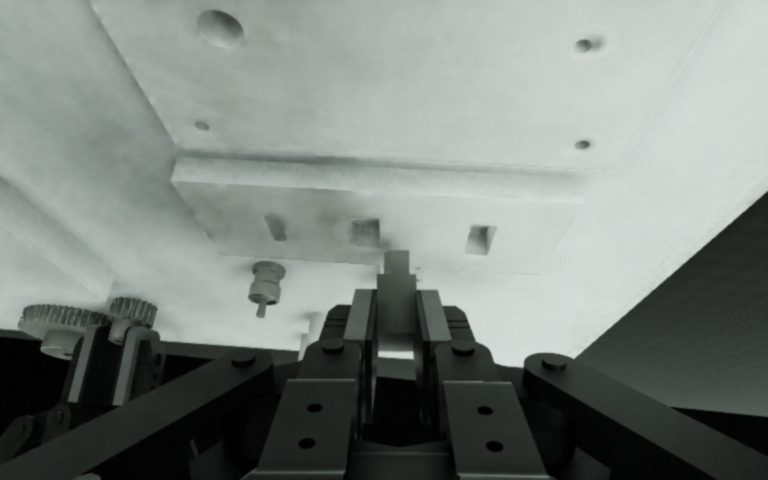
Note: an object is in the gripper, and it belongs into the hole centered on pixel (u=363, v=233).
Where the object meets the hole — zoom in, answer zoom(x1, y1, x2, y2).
zoom(320, 190, 510, 380)
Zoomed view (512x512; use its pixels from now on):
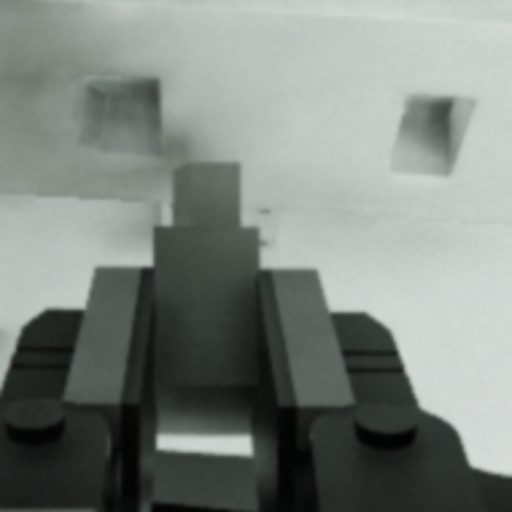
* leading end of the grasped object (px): (206, 191)
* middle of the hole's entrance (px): (117, 117)
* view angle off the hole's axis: 63°
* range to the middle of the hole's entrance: 17.2 cm
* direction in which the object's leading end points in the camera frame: [0.02, -0.90, 0.44]
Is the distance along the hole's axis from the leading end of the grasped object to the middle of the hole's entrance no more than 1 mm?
no
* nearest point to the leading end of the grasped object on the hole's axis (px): (111, 170)
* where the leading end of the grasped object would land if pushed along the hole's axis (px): (210, 139)
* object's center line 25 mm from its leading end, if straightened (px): (191, 395)
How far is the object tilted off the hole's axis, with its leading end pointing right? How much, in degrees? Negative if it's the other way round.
-4
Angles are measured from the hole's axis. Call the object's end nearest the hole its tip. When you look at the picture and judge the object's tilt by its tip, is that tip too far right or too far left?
The tip is too far left.
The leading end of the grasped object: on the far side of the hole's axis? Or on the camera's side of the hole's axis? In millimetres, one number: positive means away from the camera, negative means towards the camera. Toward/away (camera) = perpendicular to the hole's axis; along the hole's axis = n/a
3.5
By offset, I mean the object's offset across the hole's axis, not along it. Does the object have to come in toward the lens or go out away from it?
in
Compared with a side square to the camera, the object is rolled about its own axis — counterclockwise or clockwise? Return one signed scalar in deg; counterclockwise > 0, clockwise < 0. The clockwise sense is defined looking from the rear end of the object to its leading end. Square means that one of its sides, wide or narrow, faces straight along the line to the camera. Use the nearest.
0
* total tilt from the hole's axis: 4°
